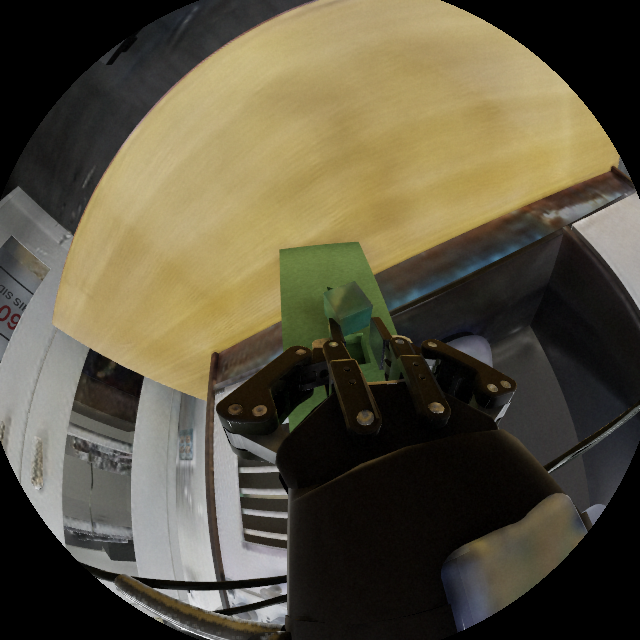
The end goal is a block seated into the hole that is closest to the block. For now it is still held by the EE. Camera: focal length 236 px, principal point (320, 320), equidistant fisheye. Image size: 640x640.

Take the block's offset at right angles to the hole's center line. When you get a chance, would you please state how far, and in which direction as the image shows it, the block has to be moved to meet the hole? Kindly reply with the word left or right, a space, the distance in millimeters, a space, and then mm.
right 5.3 mm
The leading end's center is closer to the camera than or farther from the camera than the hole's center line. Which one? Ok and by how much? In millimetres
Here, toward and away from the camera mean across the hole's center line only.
farther, 16.1 mm
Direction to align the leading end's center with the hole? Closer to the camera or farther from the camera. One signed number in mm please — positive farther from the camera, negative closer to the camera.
-16.1
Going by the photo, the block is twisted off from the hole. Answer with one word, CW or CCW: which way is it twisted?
CCW
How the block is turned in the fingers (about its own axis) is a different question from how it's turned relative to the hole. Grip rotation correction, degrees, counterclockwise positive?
-22°
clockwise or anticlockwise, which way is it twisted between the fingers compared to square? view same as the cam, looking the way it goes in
anticlockwise
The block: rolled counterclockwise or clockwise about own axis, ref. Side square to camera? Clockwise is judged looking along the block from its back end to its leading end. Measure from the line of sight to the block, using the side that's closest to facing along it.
counterclockwise
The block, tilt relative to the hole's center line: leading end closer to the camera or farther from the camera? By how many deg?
farther, 3°
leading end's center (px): (346, 319)
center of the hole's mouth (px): (349, 349)
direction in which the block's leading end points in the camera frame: [0.06, 0.56, 0.83]
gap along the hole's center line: 16.4 mm
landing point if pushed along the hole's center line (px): (345, 331)
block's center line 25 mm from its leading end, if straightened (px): (348, 297)
